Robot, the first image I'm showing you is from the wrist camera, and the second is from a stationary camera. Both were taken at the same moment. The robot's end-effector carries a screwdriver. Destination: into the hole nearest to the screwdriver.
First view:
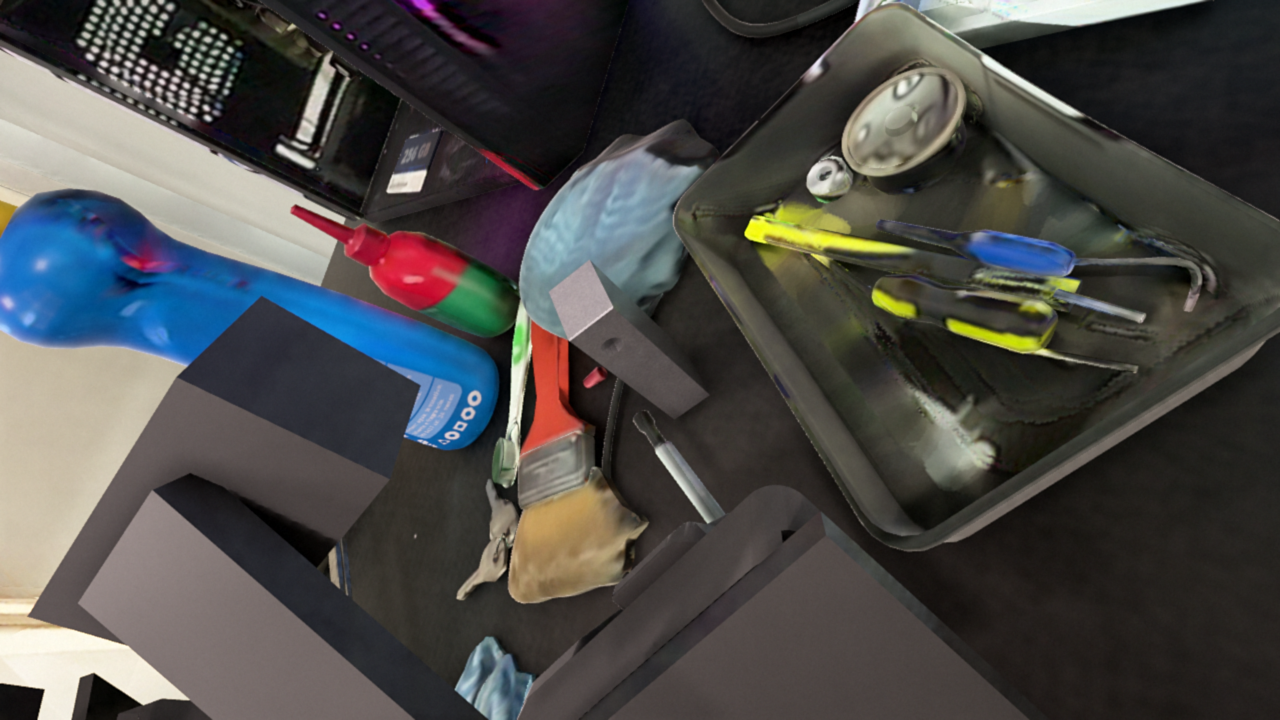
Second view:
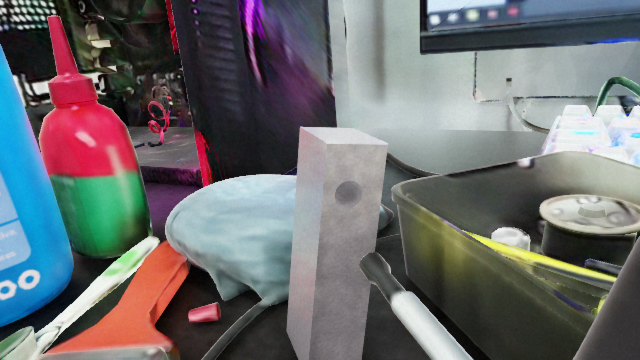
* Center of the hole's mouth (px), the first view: [612, 346]
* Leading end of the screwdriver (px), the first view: [639, 414]
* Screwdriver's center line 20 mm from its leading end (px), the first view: [673, 460]
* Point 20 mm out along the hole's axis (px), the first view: [631, 387]
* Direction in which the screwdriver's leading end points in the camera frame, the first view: [-0.55, -0.69, 0.48]
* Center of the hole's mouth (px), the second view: [348, 194]
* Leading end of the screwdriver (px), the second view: [369, 260]
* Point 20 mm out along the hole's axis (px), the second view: [379, 219]
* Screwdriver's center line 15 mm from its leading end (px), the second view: [404, 303]
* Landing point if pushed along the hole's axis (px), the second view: [332, 222]
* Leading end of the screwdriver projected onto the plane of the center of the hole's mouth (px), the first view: [615, 363]

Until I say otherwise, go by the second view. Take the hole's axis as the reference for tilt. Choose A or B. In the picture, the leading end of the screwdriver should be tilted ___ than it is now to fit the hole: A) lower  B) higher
A

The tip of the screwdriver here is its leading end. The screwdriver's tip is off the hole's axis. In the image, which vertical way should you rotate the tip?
Down

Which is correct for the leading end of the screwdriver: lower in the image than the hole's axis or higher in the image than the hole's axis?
Lower

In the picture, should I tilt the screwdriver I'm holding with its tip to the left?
No

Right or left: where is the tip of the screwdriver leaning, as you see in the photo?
left

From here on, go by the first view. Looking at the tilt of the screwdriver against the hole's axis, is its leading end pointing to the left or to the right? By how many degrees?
11° left

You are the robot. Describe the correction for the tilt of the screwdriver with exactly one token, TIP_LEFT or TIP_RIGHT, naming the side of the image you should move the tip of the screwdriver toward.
TIP_RIGHT

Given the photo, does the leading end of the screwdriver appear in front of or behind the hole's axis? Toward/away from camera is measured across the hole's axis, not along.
Behind
